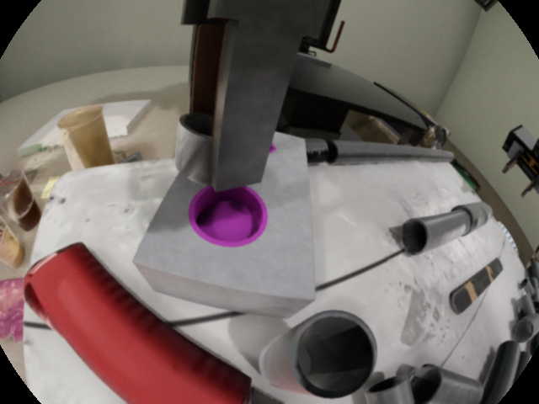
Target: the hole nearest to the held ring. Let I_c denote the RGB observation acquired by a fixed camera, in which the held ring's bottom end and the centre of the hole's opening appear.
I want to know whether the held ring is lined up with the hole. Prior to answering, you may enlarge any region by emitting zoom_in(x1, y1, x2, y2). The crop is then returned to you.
zoom_in(110, 110, 280, 280)
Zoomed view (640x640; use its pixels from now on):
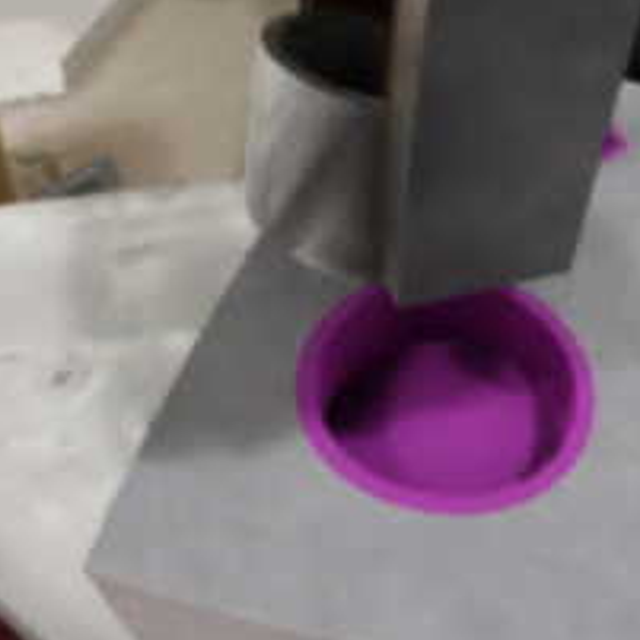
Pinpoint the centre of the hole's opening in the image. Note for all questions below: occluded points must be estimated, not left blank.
[451, 376]
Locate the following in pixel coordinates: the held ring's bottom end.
[363, 212]
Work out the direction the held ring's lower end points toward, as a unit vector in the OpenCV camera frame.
[-0.36, 0.75, 0.56]
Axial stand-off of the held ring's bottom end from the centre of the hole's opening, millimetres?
12.6 mm
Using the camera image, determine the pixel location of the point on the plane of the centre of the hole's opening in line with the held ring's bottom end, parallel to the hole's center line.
[361, 299]
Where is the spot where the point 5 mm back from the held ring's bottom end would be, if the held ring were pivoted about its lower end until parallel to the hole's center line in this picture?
[364, 173]
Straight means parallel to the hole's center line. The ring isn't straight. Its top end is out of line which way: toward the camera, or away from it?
away
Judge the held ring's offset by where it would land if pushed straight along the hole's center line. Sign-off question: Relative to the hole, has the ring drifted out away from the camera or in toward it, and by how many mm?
Out away from the camera, 10.8 mm
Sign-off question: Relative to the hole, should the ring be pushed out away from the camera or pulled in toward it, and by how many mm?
In toward the camera, 10.8 mm
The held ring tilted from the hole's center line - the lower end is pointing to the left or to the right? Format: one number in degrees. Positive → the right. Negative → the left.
-10
